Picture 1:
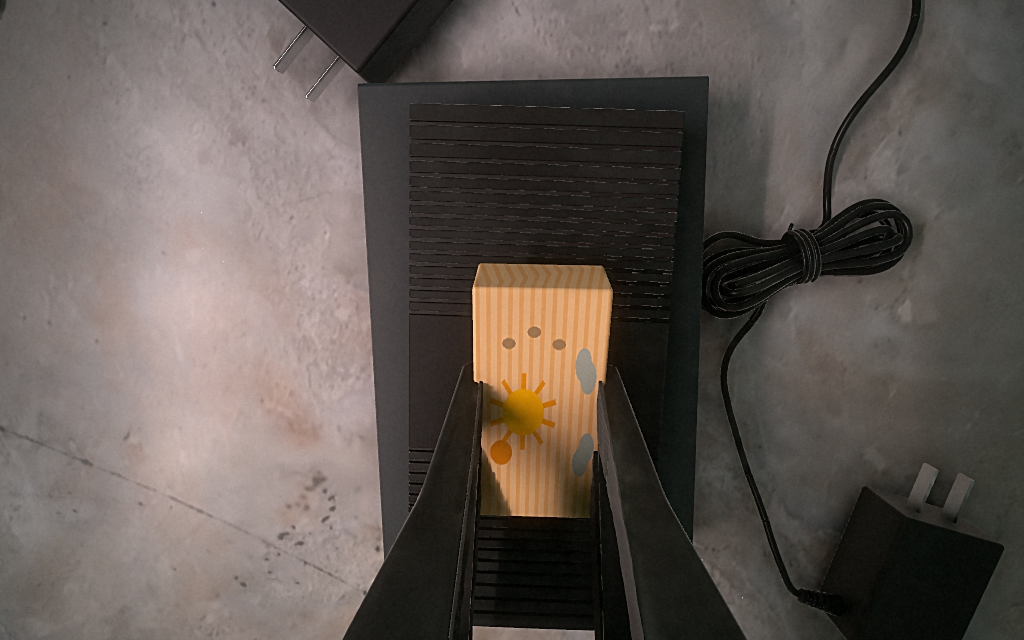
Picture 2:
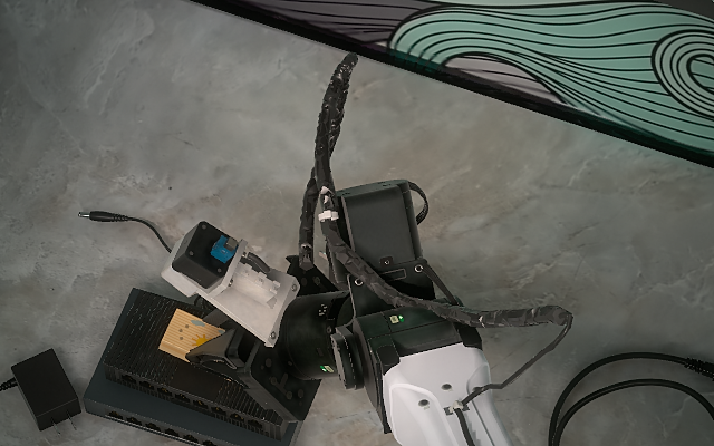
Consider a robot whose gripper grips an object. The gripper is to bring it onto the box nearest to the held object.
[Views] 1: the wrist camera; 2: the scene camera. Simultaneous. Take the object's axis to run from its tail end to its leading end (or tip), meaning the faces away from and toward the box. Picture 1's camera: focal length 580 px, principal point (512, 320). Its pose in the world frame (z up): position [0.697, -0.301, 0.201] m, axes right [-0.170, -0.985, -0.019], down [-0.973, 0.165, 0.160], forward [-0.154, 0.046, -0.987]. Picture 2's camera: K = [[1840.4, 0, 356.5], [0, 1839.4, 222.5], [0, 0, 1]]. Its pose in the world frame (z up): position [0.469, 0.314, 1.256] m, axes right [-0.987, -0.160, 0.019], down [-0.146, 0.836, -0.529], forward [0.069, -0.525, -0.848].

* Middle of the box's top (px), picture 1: (536, 387)
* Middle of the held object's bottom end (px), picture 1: (537, 376)
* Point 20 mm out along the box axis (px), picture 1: (538, 411)
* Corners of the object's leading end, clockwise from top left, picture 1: (478, 262), (603, 264), (587, 475), (480, 472)
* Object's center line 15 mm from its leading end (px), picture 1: (538, 409)
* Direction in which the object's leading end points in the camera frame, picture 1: [0.03, -0.39, 0.92]
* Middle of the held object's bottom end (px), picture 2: (202, 349)
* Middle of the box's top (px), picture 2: (209, 356)
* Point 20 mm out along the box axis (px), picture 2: (207, 343)
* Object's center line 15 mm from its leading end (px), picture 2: (205, 341)
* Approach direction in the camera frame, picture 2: [-0.02, 0.53, 0.85]
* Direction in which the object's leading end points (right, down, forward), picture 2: [-0.24, 0.44, 0.87]
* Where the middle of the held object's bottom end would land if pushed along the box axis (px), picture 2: (202, 354)
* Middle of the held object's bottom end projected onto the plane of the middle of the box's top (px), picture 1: (536, 368)
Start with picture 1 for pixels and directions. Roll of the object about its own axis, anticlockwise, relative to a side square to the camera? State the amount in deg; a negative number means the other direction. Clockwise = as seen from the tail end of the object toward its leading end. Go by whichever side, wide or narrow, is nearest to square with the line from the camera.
-3
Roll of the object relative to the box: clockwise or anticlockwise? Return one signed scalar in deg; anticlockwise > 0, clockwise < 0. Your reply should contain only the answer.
1
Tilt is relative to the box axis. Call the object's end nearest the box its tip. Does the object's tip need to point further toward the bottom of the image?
Yes
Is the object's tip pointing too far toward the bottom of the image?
No
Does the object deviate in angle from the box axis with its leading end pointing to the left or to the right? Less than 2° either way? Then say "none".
none
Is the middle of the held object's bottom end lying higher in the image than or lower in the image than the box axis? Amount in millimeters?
Higher, 5 mm
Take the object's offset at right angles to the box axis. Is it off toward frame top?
Yes
